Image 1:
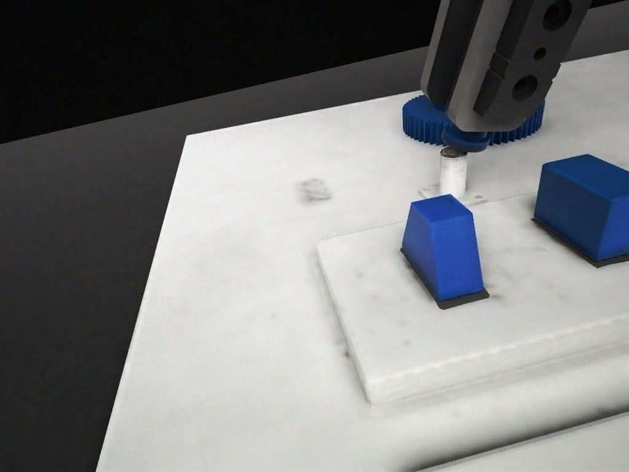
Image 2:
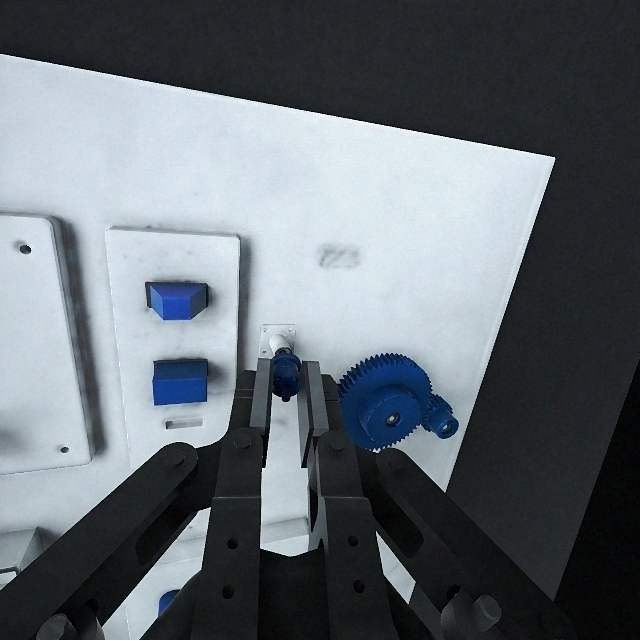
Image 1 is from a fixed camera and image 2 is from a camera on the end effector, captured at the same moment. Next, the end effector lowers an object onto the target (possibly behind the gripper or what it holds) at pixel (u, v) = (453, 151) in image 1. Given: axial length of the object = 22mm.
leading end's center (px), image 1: [463, 142]
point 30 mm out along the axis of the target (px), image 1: [458, 49]
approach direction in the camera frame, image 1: [0.14, 0.84, 0.53]
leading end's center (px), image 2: [285, 364]
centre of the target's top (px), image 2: [283, 355]
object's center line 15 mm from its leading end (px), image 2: [285, 387]
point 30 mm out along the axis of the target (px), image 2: [299, 392]
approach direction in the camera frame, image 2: [-0.29, -0.38, 0.88]
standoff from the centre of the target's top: 2.1 mm
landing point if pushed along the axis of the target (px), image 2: [284, 362]
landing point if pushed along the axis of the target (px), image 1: [463, 148]

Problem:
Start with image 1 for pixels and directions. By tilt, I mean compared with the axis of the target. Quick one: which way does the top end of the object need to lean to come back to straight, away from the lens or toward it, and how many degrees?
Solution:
Away from the lens, 3°

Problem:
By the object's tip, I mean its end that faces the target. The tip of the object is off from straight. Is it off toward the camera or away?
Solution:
away

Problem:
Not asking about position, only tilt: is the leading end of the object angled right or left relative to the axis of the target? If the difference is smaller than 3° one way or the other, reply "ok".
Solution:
left

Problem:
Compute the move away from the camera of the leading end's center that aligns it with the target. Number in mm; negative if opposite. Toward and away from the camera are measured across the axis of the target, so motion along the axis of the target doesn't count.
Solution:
-2.0
